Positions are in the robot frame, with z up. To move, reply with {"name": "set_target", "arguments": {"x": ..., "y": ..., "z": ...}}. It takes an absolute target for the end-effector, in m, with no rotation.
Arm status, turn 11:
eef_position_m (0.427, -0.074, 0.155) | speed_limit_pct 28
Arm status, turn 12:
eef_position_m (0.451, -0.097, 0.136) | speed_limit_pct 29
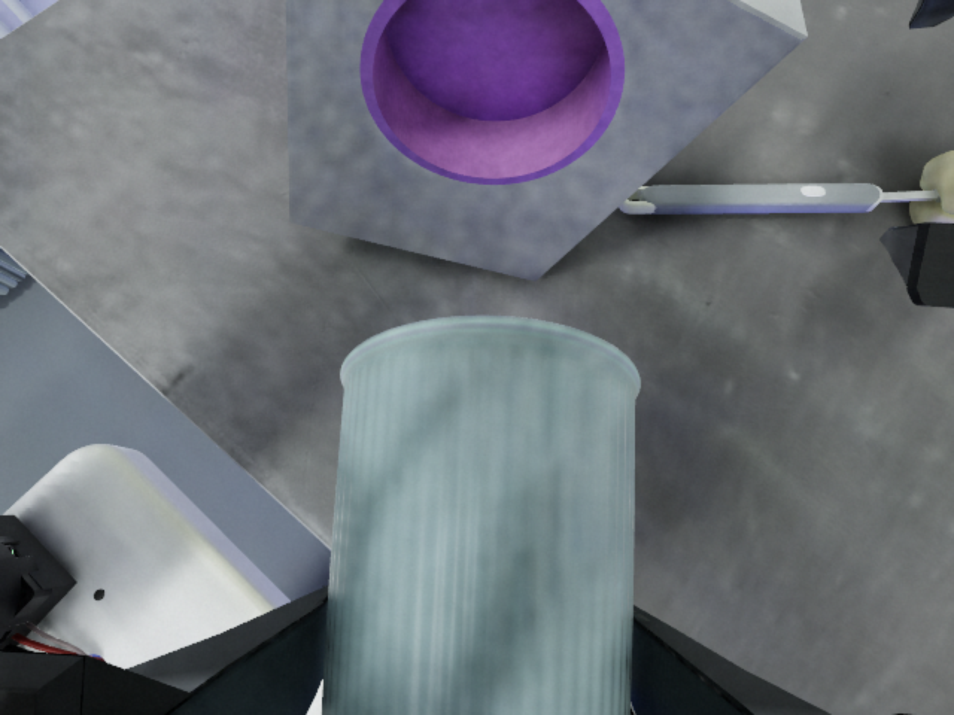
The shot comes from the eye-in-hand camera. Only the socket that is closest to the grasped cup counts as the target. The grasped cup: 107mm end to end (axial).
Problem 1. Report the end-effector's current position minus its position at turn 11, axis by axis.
(0.024, -0.023, -0.019)
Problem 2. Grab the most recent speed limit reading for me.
29%
